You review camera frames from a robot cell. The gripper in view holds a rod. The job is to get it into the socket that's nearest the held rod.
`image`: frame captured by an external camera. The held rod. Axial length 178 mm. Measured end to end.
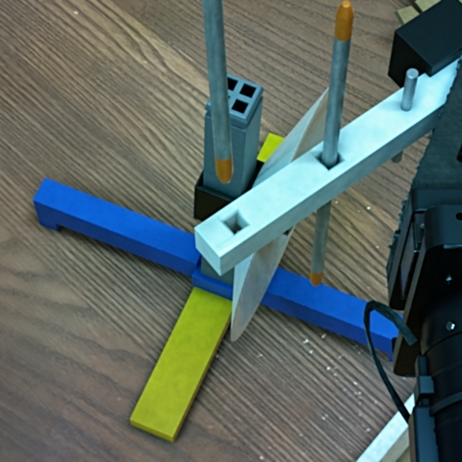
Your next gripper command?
Tilt the rod's tail end 2° to the right and 7° toward the viewer, pivoting on its leading end. Move the rod 3.2 mm to the right. Then push it straight in.

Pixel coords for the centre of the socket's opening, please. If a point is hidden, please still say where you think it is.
[235, 222]

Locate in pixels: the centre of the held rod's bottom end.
[225, 181]

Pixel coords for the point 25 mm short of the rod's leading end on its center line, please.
[221, 130]

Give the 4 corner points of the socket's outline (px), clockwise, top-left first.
[222, 221], [237, 210], [249, 223], [234, 234]

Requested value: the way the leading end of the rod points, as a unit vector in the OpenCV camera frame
[0.04, 0.56, 0.83]

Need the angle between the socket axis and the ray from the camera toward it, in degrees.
27

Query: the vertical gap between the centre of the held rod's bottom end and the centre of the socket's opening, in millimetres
28.0

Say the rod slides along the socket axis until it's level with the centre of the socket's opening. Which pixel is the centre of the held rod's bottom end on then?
[225, 222]

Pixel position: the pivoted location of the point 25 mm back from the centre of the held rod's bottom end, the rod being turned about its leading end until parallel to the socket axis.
[224, 139]
